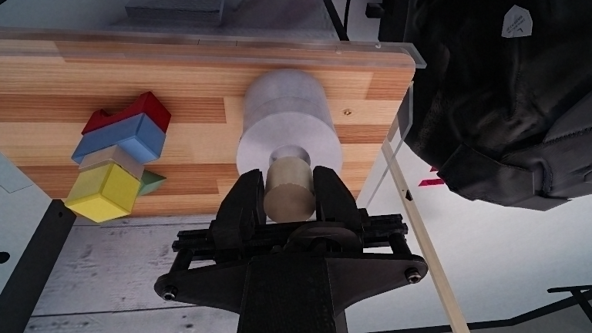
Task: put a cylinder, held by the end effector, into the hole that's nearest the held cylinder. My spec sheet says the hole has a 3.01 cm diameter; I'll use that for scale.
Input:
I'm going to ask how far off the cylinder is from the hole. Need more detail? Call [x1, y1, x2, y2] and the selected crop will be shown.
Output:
[210, 110, 360, 260]
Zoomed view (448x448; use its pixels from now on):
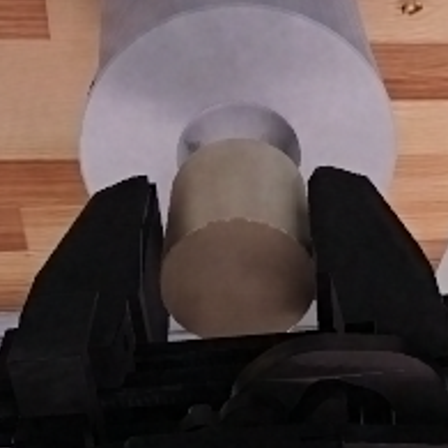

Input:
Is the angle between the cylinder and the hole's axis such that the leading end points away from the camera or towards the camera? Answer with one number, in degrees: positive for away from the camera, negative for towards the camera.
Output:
0.7

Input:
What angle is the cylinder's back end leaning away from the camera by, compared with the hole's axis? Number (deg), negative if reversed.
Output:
-0.7

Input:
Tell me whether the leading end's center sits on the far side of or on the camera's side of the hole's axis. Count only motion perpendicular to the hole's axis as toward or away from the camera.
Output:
Camera's side

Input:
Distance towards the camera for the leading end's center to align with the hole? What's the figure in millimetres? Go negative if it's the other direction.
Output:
-8.0
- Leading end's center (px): (238, 197)
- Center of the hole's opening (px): (238, 158)
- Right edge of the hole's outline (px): (300, 157)
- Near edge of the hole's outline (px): (237, 101)
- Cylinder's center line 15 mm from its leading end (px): (238, 238)
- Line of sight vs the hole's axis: 29.3°
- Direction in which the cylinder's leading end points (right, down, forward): [-0.02, -0.49, 0.87]
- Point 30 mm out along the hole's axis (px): (239, 228)
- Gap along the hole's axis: 30.7 mm
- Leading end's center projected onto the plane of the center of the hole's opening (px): (237, 128)
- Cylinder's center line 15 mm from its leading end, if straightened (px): (239, 239)
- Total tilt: 0.9°
